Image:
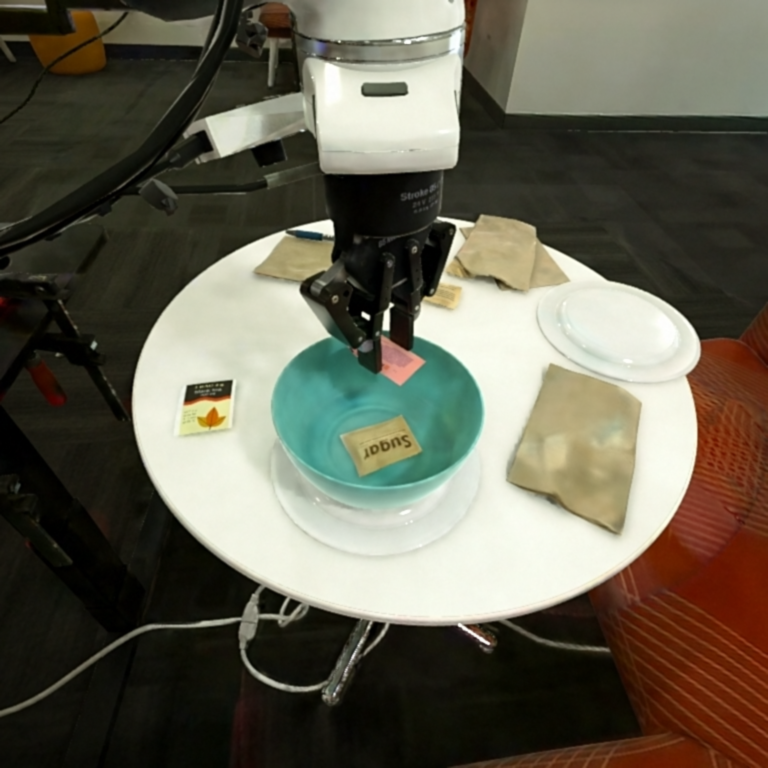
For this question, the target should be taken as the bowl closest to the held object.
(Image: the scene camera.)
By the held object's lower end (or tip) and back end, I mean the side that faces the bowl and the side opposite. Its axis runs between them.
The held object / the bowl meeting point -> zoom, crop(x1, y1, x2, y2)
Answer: crop(240, 180, 600, 540)
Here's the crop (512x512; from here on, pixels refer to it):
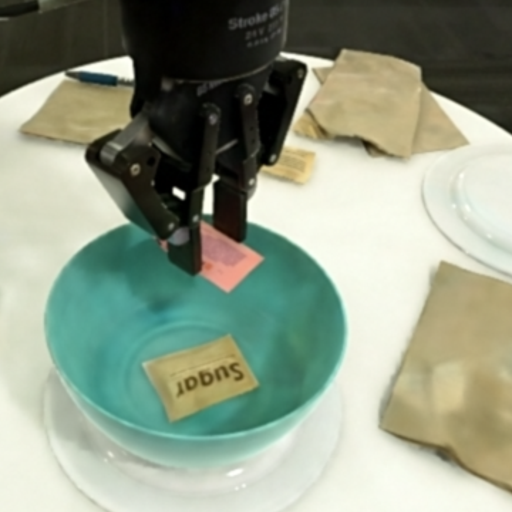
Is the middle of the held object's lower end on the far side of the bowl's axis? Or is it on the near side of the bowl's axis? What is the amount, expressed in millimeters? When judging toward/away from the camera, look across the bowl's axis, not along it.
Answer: Far side, 33.4 mm
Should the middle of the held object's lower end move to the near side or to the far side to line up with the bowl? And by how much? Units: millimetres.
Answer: Near side, 33.4 mm
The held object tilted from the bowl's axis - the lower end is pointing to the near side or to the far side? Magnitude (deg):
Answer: 0 degrees
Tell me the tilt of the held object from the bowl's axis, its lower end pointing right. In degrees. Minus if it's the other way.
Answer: 0
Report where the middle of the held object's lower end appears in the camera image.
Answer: [208, 256]
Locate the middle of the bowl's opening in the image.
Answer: [196, 309]
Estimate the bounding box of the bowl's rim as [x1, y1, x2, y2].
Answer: [47, 215, 344, 435]
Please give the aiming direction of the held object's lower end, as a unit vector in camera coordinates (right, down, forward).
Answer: [-0.03, 0.69, 0.72]
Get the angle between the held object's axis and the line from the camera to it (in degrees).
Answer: 47 degrees
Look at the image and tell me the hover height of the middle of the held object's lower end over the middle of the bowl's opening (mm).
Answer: 9.9 mm
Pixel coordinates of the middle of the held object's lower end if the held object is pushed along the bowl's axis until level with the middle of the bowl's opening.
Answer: [207, 268]
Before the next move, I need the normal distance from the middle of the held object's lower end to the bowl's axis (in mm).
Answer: 33.8 mm
